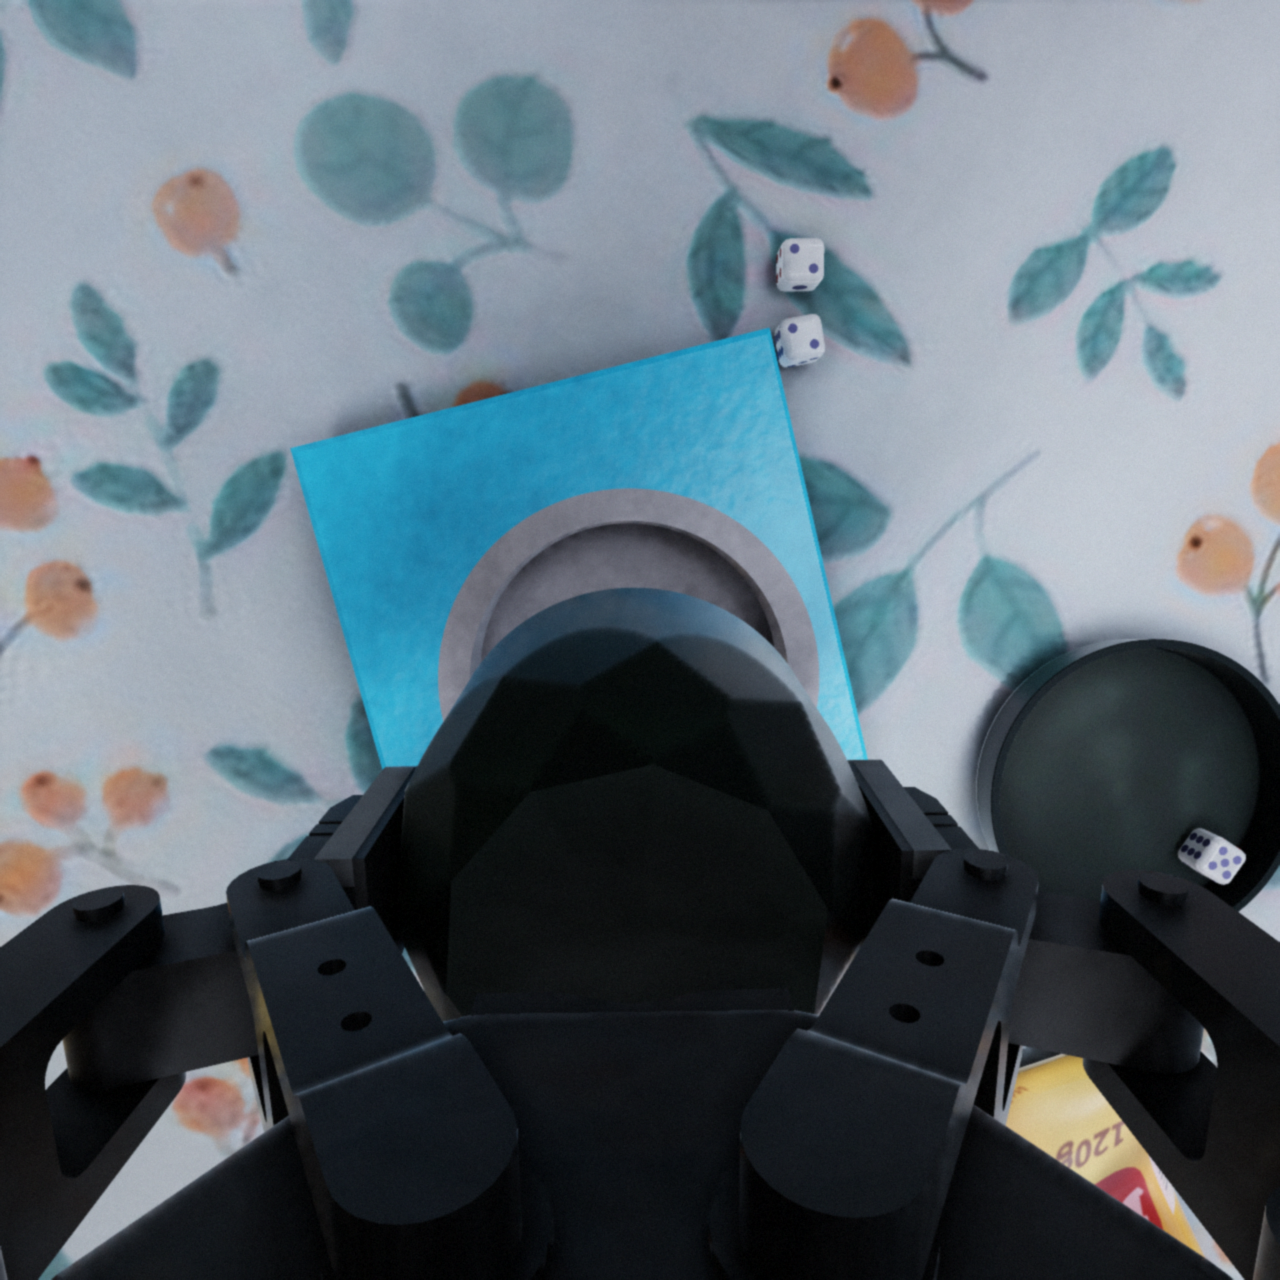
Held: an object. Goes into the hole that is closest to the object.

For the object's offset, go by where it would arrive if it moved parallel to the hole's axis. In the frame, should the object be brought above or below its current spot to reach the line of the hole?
Above
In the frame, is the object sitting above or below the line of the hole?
Below
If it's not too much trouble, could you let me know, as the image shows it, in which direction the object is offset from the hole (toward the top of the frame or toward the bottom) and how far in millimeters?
Toward the bottom of the frame, 13.9 mm
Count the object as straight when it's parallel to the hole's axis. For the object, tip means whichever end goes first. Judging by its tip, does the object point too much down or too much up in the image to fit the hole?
up
